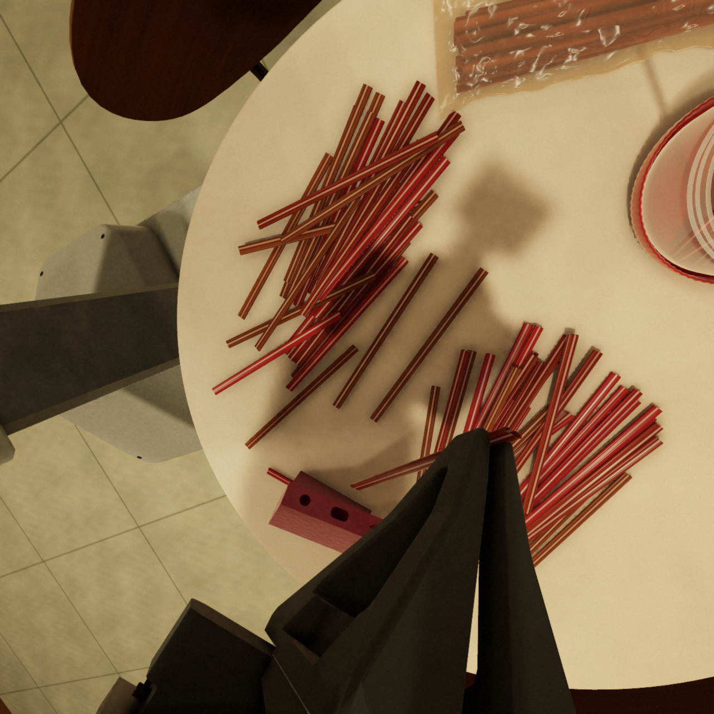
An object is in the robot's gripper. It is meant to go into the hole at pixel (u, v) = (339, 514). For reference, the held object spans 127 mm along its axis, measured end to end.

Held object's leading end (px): (355, 487)
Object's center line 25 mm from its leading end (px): (372, 481)
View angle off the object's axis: 21 degrees
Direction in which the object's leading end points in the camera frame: [-0.34, 0.40, 0.85]
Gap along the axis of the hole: 22.7 mm
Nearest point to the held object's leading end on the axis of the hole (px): (350, 504)
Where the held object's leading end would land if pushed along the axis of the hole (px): (344, 497)
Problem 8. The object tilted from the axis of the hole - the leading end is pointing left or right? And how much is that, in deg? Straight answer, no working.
3 degrees left
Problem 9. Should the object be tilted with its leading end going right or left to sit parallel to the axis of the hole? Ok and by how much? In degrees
3 degrees right
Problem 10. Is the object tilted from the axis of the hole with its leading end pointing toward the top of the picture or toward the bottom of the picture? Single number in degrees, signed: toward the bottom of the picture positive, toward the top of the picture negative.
-8
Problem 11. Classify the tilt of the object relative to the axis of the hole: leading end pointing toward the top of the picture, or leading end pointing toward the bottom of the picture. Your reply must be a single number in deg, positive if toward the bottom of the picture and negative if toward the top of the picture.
-8
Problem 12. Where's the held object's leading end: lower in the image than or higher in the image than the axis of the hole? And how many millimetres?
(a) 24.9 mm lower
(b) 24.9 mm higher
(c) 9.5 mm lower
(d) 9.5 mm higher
d
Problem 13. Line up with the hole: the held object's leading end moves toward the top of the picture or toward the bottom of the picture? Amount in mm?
9.5 mm down
